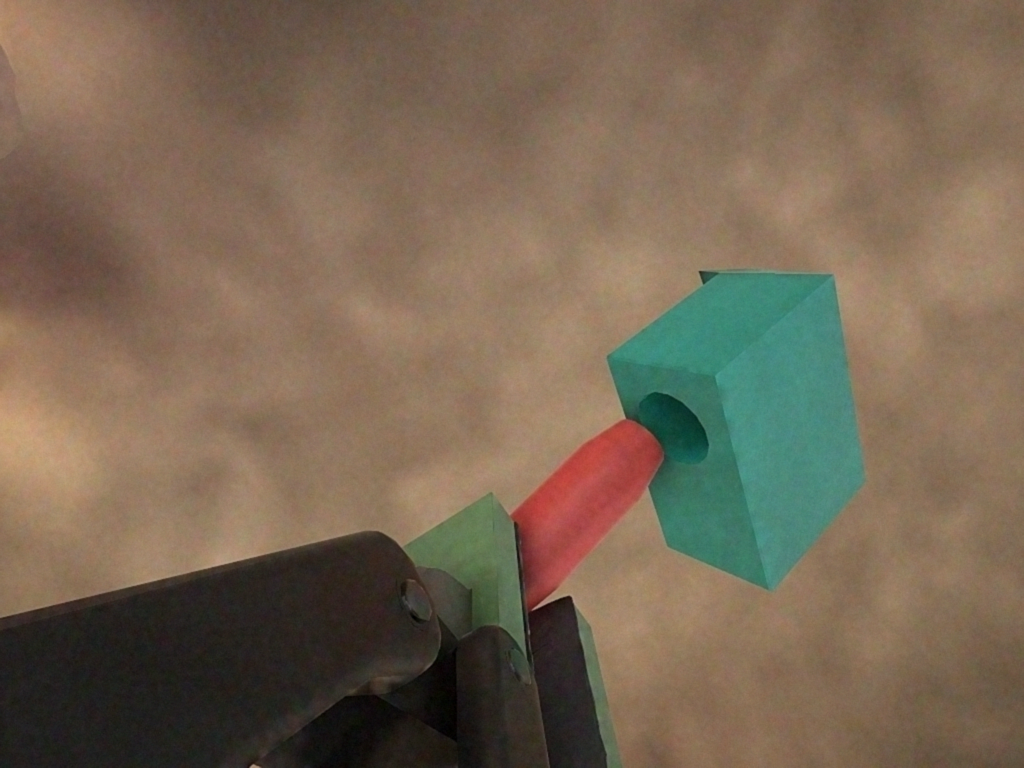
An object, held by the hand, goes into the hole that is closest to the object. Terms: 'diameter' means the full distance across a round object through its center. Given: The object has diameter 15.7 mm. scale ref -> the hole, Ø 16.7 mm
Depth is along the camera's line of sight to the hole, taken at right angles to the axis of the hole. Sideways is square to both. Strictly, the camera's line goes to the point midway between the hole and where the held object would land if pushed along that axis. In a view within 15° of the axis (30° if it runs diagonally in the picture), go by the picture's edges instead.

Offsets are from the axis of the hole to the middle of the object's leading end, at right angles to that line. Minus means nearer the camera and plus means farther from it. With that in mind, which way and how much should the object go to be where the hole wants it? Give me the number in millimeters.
-8.0 mm

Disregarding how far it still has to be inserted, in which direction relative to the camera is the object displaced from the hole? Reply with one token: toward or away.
away

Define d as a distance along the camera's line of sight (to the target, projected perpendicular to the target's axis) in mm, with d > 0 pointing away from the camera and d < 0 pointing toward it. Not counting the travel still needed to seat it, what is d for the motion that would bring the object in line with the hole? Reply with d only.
-8.0

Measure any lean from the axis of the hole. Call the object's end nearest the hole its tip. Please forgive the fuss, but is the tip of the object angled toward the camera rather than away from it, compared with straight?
Yes

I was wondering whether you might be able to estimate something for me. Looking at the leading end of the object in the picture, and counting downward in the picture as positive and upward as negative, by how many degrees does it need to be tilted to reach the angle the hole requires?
+5°

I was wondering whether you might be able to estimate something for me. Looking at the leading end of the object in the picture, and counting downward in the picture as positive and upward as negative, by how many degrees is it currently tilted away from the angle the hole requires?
-5°

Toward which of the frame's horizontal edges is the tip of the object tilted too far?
Toward the top edge
